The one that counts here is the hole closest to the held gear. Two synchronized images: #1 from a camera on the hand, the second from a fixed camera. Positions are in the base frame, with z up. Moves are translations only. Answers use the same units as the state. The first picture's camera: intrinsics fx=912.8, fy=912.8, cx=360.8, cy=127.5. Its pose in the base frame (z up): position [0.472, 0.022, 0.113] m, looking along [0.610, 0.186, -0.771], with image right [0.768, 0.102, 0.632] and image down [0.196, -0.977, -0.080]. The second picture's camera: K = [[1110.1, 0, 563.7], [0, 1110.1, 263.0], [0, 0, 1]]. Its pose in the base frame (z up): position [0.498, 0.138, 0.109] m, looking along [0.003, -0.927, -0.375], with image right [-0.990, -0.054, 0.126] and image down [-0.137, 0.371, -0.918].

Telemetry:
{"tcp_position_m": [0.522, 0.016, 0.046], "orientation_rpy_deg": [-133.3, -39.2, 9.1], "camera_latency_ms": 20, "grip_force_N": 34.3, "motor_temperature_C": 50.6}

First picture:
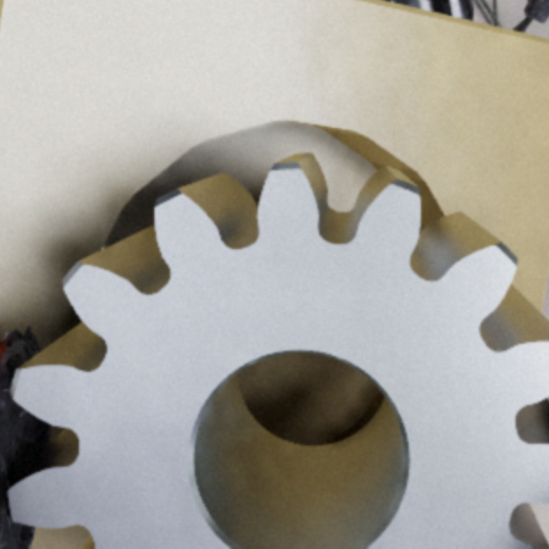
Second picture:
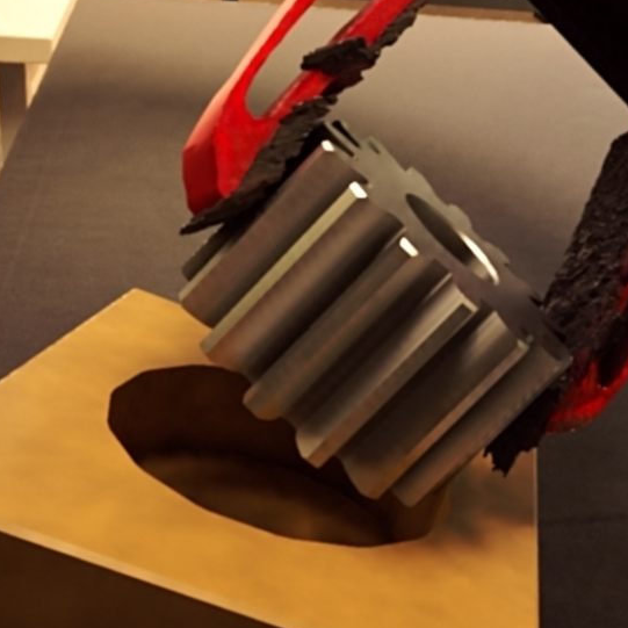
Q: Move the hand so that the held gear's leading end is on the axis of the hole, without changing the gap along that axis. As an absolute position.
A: [0.522, 0.018, 0.046]
